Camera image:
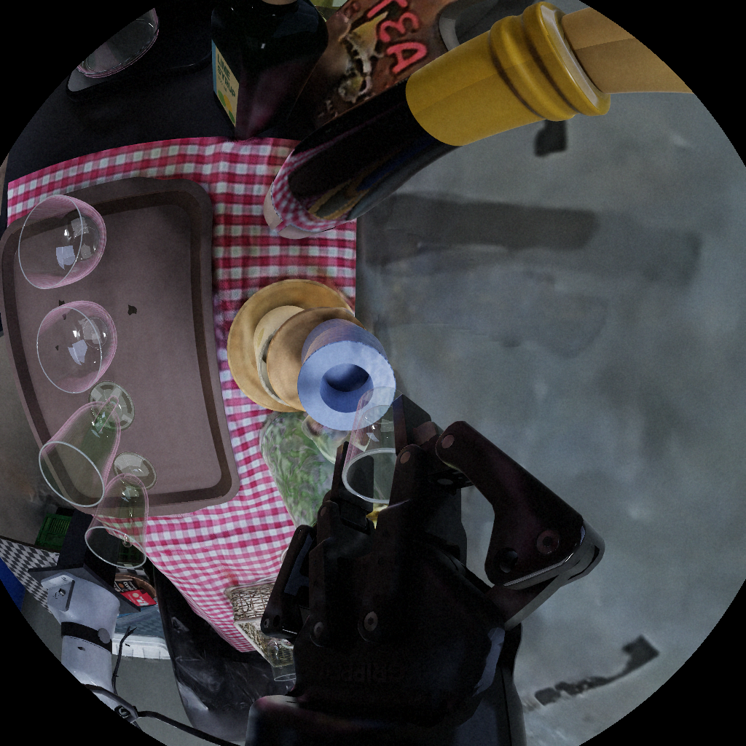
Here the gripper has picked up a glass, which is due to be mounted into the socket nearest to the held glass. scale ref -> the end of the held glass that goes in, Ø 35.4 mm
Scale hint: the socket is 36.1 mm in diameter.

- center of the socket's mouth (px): (346, 389)
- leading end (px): (383, 406)
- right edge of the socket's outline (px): (373, 385)
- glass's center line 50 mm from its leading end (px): (384, 469)
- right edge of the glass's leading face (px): (408, 404)
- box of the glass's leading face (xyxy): [358, 385, 408, 425]
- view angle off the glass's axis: 36°
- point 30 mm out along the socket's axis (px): (346, 411)
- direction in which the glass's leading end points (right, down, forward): [0.01, -0.50, 0.87]
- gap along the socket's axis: 24.1 mm
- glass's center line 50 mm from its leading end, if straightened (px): (396, 458)
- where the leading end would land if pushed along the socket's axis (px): (378, 389)

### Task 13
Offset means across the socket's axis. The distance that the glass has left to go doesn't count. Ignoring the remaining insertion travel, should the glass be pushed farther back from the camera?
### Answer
No.

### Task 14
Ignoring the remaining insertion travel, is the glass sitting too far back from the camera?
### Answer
Yes.

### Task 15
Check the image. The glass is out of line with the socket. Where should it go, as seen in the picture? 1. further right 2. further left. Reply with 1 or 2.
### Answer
2

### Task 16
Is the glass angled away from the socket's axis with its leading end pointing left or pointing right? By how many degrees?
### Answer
right, 7°

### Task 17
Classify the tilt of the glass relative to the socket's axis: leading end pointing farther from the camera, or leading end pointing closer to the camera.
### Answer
closer
